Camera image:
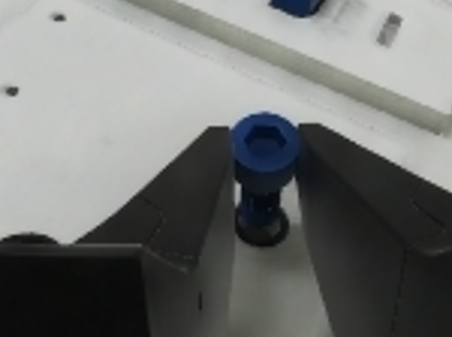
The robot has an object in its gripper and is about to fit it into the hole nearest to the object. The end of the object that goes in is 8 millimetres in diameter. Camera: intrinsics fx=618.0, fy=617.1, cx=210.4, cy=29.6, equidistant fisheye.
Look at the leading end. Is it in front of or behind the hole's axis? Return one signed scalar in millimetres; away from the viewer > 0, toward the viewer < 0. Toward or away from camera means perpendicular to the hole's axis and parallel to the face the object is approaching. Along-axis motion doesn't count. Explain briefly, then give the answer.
Leading end at (259, 211), hole at (260, 221)
Gap along the axis ≈ 1.4 mm
Pushed straight in, it lands at (258, 215)
Its miss has a component of 5.6 px away from the viewer
Scale that way ≈ 3.9 px/mm
Offset = 5.6 / 3.9 = 1.4 mm
=> 1.4

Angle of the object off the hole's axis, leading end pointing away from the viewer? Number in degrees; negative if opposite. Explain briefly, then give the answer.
If it were straight, the object would be seen about 34° from end-on
It's seen about 26° from end-on
Its tail end leans 34 - 26 = 8° toward the viewer, so its leading end points away from the viewer
=> 8

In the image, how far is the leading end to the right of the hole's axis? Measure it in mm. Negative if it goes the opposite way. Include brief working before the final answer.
Leading end at (259, 211), hole at (260, 221)
Gap along the axis ≈ 1.4 mm
Pushed straight in, it lands at (258, 215)
Its miss has a component of 3.5 px to the left
Scale that way ≈ 4.73 px/mm
Offset = 3.5 / 4.73 = 0.7 mm
=> -0.7

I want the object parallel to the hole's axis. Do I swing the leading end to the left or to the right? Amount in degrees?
Left, 5°

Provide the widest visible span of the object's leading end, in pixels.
39 px

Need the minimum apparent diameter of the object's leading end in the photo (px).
34 px

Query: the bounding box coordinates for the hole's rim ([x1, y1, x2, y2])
[239, 204, 280, 239]

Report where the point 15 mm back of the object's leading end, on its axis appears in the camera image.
(262, 177)

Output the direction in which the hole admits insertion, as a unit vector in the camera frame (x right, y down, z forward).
[-0.10, 0.76, 0.64]

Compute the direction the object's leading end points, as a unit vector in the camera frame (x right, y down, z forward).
[0.03, 0.68, 0.73]

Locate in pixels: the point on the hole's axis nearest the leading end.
(261, 218)
